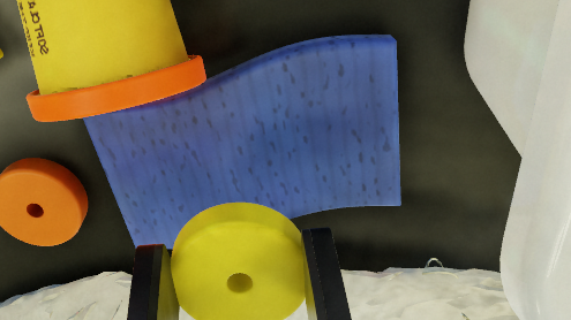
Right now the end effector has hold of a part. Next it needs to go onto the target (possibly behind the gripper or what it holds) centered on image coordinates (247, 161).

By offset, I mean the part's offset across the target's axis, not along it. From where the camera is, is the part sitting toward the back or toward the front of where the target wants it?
back
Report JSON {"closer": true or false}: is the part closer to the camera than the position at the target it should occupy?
{"closer": false}
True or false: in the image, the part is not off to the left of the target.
False
